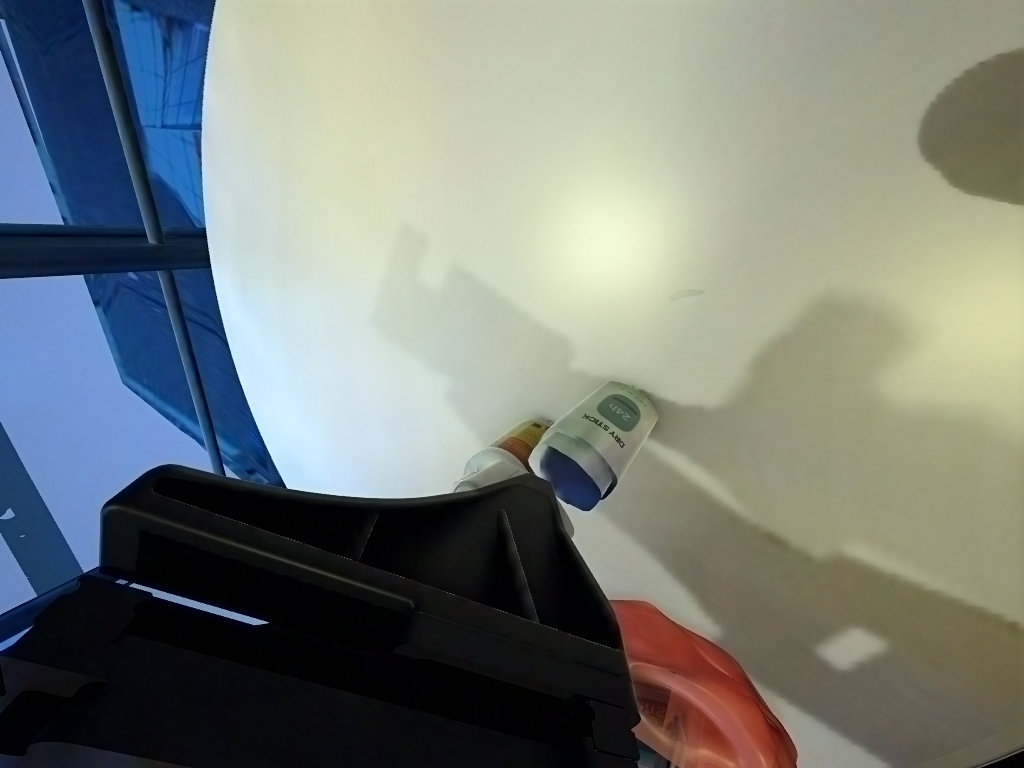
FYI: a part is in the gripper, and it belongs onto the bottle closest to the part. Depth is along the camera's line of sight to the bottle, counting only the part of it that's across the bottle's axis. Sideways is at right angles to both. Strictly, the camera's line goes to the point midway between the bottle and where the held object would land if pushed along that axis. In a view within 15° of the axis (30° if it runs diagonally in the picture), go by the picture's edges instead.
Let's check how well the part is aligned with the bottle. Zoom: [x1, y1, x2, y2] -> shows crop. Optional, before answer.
[420, 390, 630, 600]
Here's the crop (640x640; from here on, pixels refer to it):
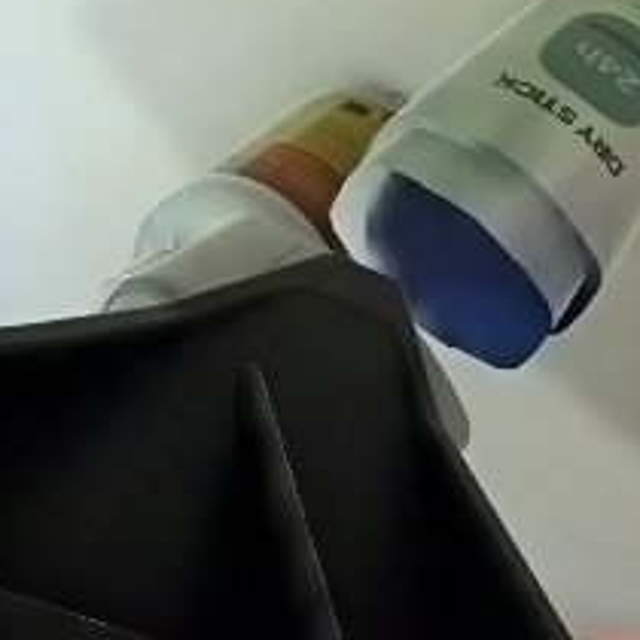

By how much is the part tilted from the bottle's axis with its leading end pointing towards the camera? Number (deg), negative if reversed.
-9

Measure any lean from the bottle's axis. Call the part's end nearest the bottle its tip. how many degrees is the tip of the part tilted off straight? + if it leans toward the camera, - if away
-9°
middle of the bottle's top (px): (435, 266)
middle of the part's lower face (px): (322, 356)
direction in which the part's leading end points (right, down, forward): [0.52, -0.13, 0.85]
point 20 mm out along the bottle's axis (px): (377, 331)
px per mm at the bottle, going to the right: 6.4
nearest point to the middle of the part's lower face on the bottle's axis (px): (336, 375)
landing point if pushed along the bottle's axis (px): (423, 250)
